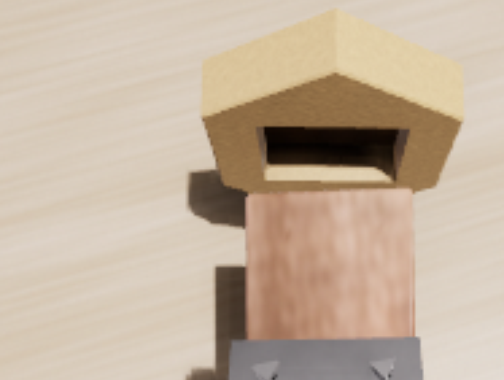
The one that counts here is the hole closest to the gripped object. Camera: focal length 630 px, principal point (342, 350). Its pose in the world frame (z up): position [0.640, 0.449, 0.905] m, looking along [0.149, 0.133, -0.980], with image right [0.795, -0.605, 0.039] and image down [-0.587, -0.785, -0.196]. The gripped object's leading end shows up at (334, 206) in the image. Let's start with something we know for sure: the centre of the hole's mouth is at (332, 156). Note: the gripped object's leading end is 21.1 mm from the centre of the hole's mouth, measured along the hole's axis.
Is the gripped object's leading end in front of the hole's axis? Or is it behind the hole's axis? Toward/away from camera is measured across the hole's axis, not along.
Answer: in front

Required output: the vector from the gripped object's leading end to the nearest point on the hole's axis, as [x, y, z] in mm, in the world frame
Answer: [-0.2, 0.2, -12.8]

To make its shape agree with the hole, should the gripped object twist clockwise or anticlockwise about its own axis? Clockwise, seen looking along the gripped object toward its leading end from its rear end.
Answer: clockwise

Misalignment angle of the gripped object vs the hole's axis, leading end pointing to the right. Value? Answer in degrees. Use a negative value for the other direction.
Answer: 0

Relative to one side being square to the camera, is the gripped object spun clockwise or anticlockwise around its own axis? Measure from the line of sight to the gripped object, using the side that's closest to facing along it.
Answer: anticlockwise

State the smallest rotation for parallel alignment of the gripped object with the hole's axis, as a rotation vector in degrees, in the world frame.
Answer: [-7, 5, 0]

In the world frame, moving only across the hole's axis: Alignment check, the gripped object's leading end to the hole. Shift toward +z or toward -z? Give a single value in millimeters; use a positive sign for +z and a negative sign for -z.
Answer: -12.8

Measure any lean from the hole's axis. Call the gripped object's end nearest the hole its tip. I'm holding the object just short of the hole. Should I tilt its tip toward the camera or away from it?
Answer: Away from the camera.
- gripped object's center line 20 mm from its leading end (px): (335, 283)
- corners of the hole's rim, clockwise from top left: (255, 126), (410, 128), (396, 181), (265, 180)
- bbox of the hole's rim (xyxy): [255, 126, 410, 181]
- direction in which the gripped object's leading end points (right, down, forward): [-0.01, -1.00, 0.04]
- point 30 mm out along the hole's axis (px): (332, 256)
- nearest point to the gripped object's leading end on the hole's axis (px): (332, 225)
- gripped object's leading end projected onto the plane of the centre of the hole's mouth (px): (334, 132)
